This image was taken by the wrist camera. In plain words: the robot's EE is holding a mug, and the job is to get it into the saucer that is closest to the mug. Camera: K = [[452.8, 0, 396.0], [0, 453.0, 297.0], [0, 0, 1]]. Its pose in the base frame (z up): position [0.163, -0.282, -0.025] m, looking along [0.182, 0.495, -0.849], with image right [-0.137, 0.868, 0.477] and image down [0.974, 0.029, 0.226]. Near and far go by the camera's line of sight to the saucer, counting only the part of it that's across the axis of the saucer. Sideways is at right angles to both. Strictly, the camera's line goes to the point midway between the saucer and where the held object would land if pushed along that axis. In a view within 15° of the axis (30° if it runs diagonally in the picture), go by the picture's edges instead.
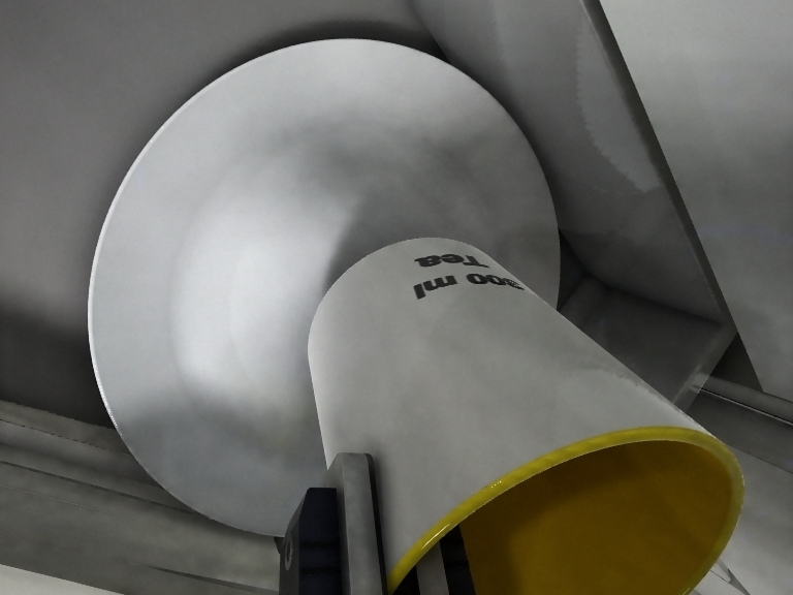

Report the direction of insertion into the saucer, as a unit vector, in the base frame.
[0.00, 0.00, -1.00]
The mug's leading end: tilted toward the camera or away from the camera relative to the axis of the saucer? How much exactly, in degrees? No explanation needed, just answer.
Away, 3 degrees
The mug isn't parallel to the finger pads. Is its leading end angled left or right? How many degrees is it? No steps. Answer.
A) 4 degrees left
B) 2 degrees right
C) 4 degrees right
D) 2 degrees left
D
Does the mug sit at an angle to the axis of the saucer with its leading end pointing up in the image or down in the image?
Up
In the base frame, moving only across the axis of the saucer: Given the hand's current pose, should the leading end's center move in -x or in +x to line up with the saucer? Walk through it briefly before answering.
Move down in the image ≈ -2.1 mm, along [0.90, -0.43, 0.00]
Move away from the camera ≈ -9.3 mm, along [0.43, 0.90, 0.00]
x: -2.1 × 0.9 + -9.3 × 0.43 = -5.9 mm
Answer: -x
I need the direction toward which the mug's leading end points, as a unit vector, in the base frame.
[-0.24, 0.17, -0.95]
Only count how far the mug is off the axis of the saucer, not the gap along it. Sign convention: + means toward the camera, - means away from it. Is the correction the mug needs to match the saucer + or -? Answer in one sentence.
The correction is +.
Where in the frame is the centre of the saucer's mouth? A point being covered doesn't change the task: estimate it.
(385, 313)
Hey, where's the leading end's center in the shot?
(415, 337)
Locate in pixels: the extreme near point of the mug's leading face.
(329, 286)
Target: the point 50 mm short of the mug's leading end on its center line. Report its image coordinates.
(471, 431)
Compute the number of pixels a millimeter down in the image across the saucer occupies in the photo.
2.6
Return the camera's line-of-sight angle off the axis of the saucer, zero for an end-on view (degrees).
32 degrees
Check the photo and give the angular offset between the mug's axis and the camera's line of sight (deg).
37 degrees
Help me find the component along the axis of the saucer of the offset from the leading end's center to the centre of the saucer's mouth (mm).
12.0 mm
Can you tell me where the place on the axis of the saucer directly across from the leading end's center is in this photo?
(400, 322)
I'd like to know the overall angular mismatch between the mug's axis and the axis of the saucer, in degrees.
17 degrees
